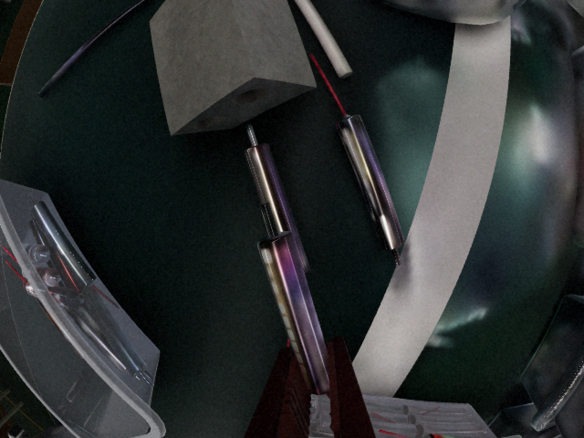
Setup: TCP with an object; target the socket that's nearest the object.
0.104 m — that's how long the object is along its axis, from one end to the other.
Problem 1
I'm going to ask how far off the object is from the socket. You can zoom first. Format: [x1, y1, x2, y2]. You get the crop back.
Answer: [80, 0, 430, 350]
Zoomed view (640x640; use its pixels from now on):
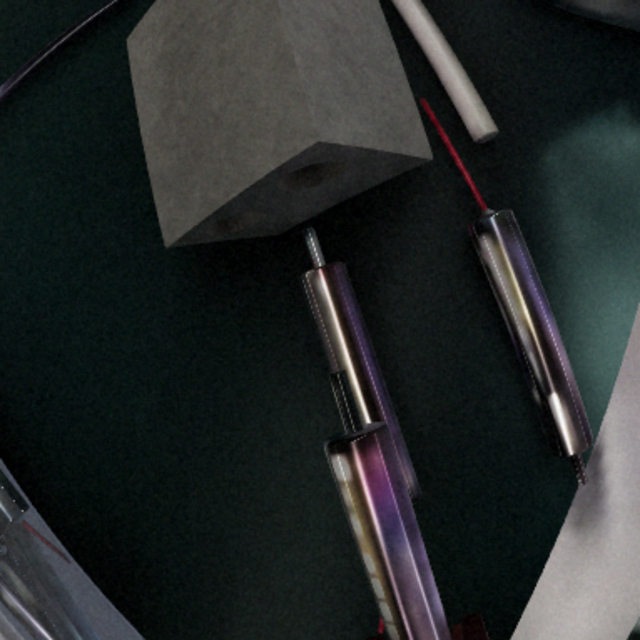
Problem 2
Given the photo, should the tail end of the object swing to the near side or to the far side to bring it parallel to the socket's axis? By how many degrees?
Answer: 4° to the far side
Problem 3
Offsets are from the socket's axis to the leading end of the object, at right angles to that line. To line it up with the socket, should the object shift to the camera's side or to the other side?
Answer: the other side
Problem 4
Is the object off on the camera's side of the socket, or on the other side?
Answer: the camera's side
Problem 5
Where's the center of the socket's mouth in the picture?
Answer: (312, 176)
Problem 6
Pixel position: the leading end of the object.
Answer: (336, 371)
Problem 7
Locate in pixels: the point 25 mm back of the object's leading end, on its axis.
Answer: (380, 512)
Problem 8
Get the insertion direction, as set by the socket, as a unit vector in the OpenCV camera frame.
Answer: [-0.27, -0.95, -0.17]
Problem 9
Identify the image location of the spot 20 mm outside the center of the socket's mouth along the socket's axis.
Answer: (343, 284)
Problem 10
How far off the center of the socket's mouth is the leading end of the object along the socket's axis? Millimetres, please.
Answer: 33.6 mm
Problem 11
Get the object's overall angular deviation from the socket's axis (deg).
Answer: 4
